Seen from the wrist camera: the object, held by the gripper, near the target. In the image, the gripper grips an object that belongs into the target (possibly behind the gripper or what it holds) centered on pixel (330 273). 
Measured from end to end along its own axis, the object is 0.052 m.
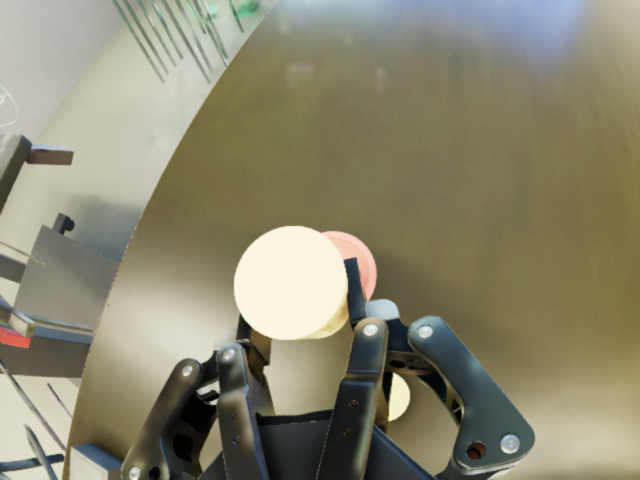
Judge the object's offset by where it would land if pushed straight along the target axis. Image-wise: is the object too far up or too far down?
Too far down
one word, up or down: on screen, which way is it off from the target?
down
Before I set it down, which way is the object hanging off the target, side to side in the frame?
Left
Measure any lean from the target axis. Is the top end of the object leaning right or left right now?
Left
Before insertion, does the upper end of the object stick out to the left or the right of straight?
left
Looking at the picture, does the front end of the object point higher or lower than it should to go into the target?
lower
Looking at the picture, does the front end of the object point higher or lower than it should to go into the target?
lower
